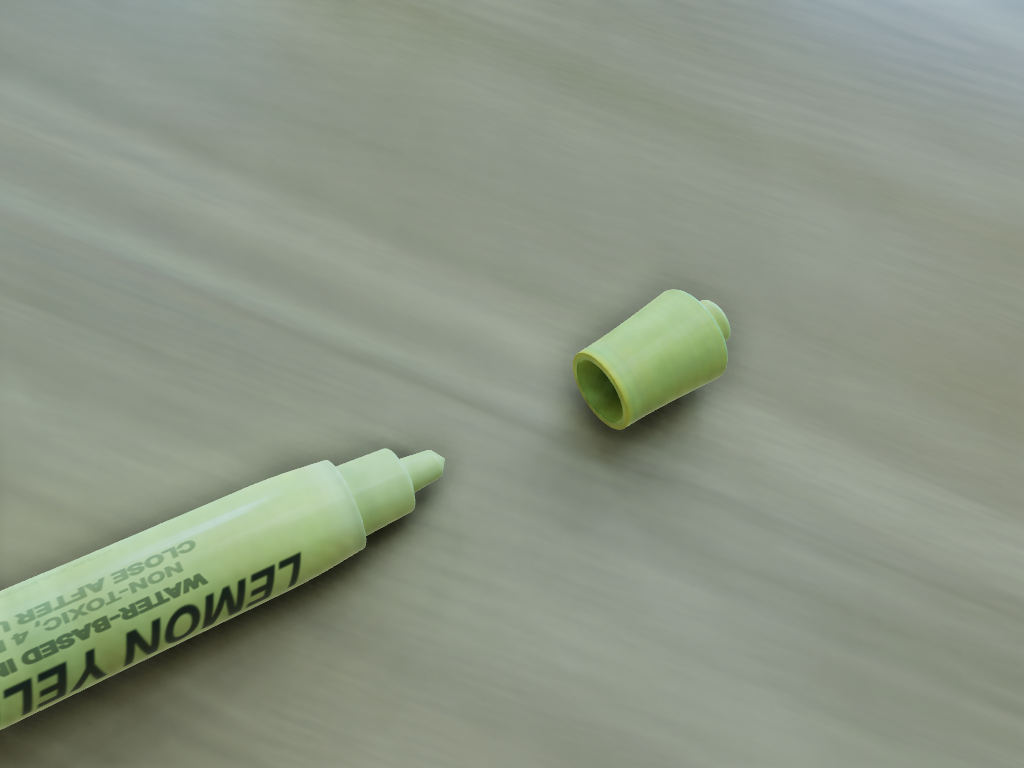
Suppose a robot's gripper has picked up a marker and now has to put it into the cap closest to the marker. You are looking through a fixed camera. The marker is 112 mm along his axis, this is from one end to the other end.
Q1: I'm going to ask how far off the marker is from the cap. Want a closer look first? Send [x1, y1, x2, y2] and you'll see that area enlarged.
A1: [310, 190, 760, 640]
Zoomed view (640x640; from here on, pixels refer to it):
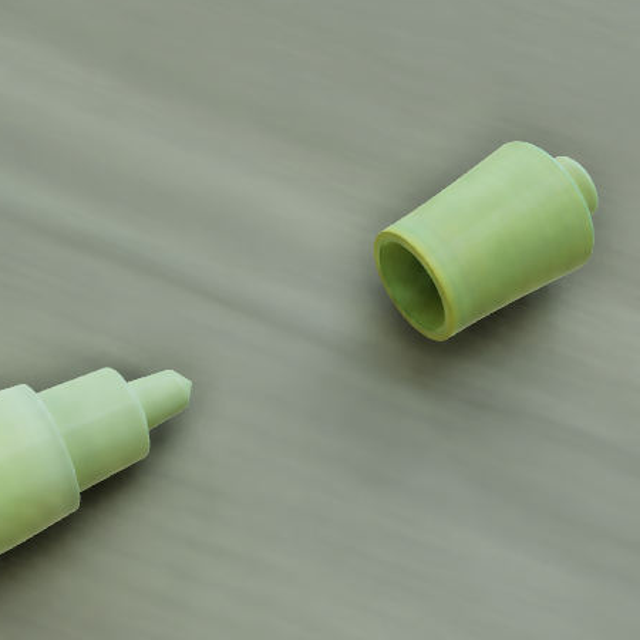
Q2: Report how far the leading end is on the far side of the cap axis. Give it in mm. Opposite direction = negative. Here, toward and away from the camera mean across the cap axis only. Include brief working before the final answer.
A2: Leading end at [191, 382], cap at [411, 286]
Gap along the axis ≈ 28.7 mm
Pushed straight in, it lands at [377, 270]
Its miss has a component of 20.4 px further from the camera
Scale that way ≈ 3.14 px/mm
Offset = 20.4 / 3.14 = 6.5 mm
Answer: 6.5
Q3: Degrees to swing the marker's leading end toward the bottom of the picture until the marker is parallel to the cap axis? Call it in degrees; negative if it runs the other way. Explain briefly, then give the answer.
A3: Leading end at [191, 382]
20 mm back along its center line: [42, 449]
If it were straight, that would be at [49, 468]
The difference has a component of 19.5 px toward the top of the picture
At about 8.59 px/mm, that's 19.5 / 8.59 = 2.3 mm
Its back end leans asin(2.3 / 20) = 7° that way, so its leading end points toward the bottom of the picture
Answer: -7
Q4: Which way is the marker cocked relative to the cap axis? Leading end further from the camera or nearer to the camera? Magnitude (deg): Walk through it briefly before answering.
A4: Leading end at [191, 382]
20 mm back along its center line: [42, 449]
If it were straight, that would be at [49, 468]
The difference has a component of 2.0 px nearer to the camera
At about 1.06 px/mm, that's 2.0 / 1.06 = 1.9 mm
Its back end leans asin(1.9 / 20) = 5° that way, so its leading end points further from the camera
Answer: 5° further
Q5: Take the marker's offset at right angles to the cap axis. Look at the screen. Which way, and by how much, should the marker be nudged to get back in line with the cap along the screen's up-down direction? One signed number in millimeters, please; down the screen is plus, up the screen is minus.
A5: +4.1 mm
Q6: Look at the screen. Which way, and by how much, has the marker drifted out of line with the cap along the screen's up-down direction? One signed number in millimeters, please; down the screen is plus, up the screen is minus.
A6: -4.1 mm
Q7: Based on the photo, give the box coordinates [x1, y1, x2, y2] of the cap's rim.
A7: [379, 241, 444, 331]
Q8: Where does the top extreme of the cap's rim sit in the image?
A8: [384, 242]
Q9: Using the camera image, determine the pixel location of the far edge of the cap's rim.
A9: [393, 296]
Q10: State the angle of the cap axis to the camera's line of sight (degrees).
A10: 66
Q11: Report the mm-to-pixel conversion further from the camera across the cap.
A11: 3.3
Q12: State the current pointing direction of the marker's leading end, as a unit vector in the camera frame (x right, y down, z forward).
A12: [0.84, -0.36, 0.42]
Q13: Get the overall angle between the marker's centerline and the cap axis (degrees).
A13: 9
